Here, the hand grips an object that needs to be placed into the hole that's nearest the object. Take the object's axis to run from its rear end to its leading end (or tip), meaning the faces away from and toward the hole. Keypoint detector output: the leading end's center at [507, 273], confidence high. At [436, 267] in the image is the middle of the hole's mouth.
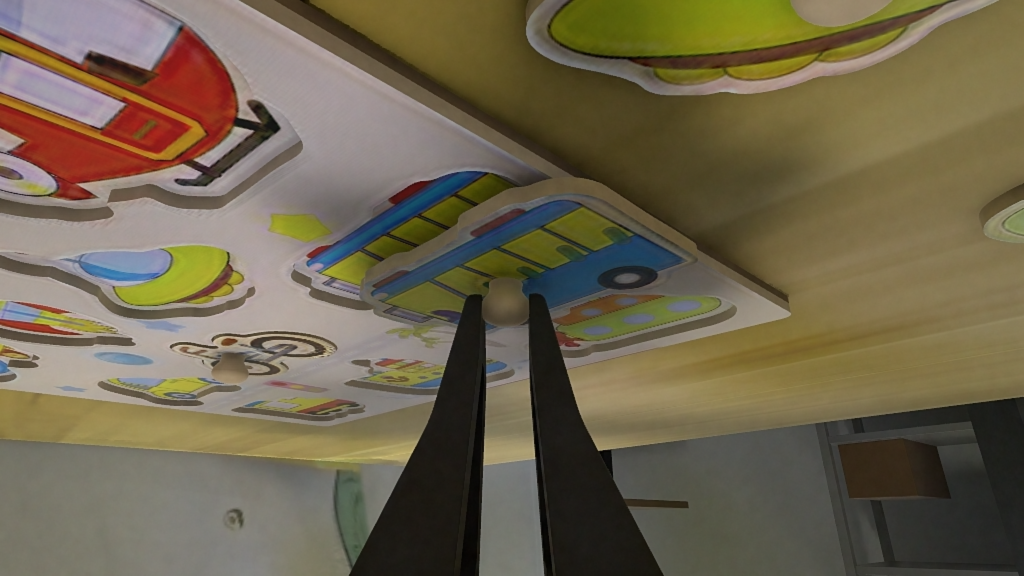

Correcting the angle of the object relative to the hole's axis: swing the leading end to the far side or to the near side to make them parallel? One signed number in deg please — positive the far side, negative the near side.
0
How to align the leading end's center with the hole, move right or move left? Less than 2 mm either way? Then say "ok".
Left
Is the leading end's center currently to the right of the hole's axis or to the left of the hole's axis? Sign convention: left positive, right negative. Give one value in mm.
-17.3
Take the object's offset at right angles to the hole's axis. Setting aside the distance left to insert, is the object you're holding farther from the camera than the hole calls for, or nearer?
Nearer
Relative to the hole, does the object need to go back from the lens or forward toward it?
Back from the lens, 3.1 mm.
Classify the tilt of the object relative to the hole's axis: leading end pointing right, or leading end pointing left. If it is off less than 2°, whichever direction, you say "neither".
neither
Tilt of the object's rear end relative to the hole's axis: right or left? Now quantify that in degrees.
0°
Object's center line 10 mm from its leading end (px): [507, 312]
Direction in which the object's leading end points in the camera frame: [0.00, -0.92, 0.39]
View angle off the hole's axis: 65°
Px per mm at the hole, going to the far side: 1.7
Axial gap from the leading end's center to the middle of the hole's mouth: 2.4 mm
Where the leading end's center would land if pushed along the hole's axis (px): [507, 264]
